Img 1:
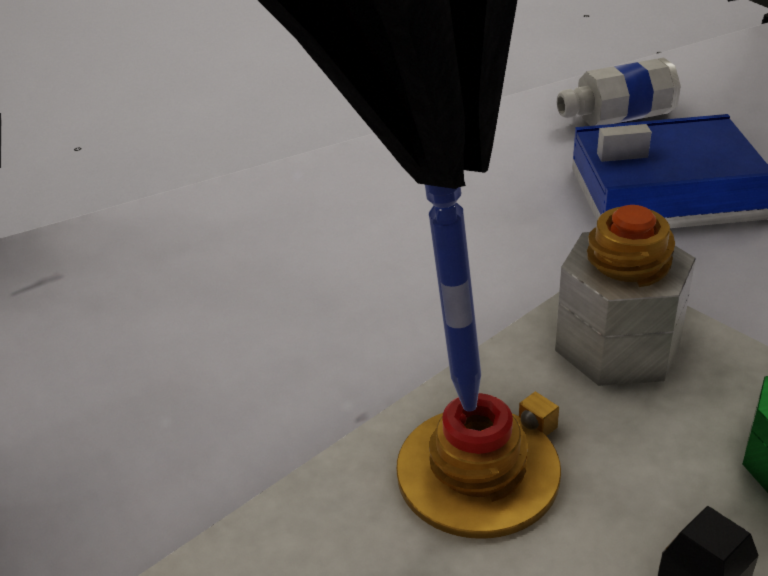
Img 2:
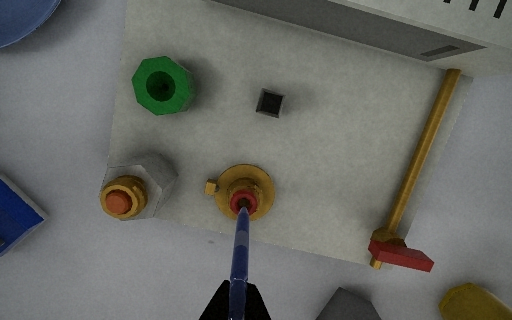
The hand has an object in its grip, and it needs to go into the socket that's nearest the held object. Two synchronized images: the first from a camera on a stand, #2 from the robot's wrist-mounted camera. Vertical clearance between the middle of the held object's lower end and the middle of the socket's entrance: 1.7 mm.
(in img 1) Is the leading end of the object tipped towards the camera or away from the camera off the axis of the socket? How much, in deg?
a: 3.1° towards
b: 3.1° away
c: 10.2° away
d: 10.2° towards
a
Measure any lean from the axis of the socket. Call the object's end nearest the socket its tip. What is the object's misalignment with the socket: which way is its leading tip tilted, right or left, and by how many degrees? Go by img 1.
Right, 5.2 degrees
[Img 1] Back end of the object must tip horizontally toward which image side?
Right
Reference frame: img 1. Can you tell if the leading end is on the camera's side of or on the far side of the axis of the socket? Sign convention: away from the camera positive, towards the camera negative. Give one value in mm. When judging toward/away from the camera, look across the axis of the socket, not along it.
0.8
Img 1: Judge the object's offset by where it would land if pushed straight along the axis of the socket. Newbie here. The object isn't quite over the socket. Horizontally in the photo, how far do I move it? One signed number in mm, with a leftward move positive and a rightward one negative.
-1.9 mm
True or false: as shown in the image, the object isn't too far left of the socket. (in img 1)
False
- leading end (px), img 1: [469, 407]
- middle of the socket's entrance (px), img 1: [477, 414]
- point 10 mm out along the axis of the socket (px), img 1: [477, 386]
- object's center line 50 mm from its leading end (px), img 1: [449, 241]
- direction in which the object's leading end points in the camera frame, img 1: [0.14, 0.82, 0.55]
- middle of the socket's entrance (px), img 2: [243, 204]
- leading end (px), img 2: [244, 208]
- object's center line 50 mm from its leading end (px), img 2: [239, 265]
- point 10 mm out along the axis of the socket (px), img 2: [243, 211]
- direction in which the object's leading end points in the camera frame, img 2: [-0.01, -0.33, 0.95]
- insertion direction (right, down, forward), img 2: [-0.01, -0.22, 0.97]
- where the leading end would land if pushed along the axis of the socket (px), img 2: [244, 207]
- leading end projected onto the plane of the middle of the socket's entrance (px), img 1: [469, 412]
